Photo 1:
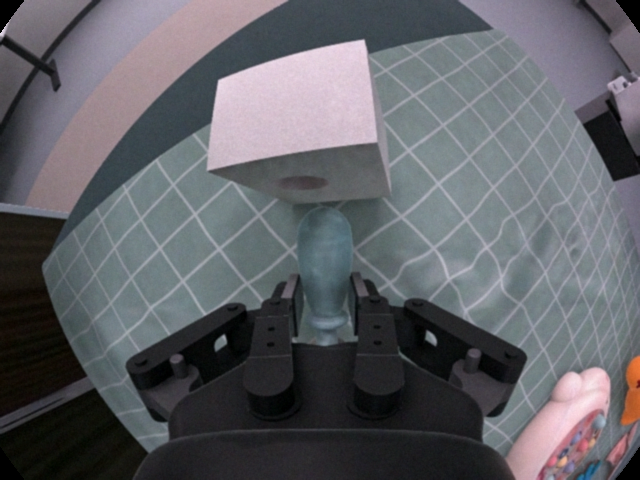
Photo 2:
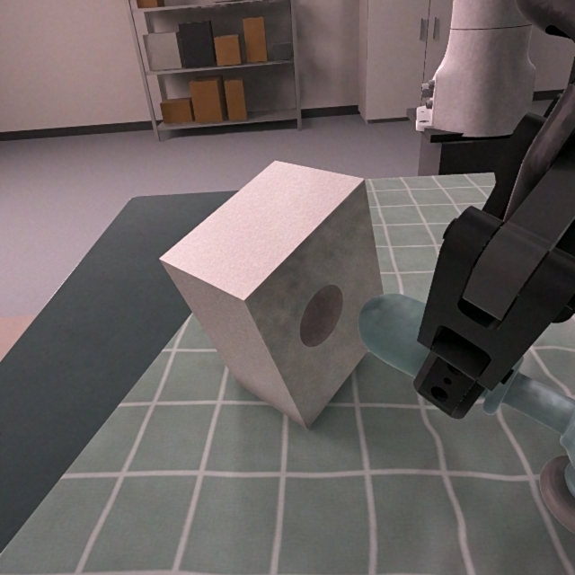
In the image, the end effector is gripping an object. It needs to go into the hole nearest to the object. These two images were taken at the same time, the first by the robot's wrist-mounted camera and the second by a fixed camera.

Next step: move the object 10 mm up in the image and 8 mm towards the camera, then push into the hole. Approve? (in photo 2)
Not yet. That move goes the wrong way. Swing the object's tail end 5° up in the image and 5° towards the camera, pivoting on its leading end. Shift the object 10 mm down in the image and 8 mm towards the camera. Then guide it straight in.
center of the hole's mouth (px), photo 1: (301, 183)
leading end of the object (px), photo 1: (323, 206)
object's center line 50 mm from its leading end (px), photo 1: (325, 293)
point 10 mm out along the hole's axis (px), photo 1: (302, 200)
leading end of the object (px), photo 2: (362, 310)
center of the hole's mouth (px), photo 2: (322, 316)
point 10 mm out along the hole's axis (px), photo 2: (339, 323)
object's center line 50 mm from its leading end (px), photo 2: (465, 364)
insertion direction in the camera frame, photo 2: [-0.74, -0.32, 0.60]
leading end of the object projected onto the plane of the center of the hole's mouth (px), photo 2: (338, 300)
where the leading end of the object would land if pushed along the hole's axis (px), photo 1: (323, 181)
